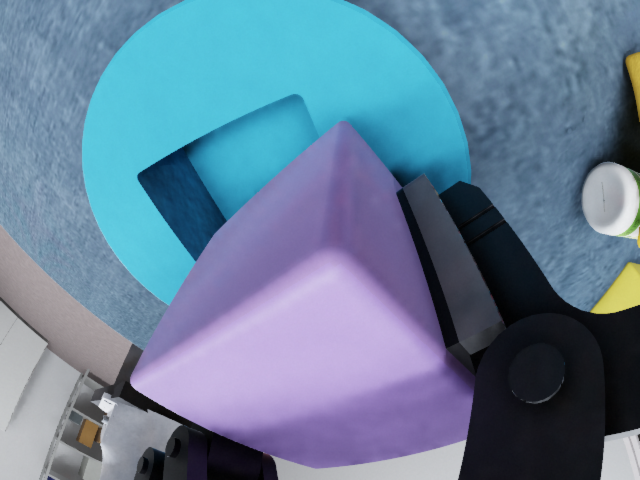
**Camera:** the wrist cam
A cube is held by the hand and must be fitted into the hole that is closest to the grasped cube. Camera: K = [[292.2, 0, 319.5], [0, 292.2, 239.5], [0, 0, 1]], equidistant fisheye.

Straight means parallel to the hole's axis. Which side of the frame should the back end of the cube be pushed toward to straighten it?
Right
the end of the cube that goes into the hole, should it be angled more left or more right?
left
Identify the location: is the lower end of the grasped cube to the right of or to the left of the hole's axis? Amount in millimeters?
24.9 mm right
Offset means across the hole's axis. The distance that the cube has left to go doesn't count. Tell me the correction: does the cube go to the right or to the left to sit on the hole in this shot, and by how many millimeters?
To the left, 24.9 millimeters
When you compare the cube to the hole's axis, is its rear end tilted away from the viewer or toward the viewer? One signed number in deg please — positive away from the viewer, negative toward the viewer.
-2.6
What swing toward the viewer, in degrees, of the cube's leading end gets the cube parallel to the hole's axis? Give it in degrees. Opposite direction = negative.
2.6
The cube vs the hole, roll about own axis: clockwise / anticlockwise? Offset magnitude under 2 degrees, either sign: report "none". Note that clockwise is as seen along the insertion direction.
Anticlockwise
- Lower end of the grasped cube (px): (335, 247)
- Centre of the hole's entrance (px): (251, 222)
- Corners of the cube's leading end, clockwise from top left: (214, 233), (344, 116), (454, 260), (329, 327)
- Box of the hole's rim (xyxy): [134, 91, 370, 301]
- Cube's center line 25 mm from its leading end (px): (330, 314)
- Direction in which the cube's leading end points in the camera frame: [0.09, -0.56, 0.82]
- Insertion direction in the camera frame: [0.05, -0.61, 0.79]
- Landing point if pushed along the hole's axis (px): (335, 237)
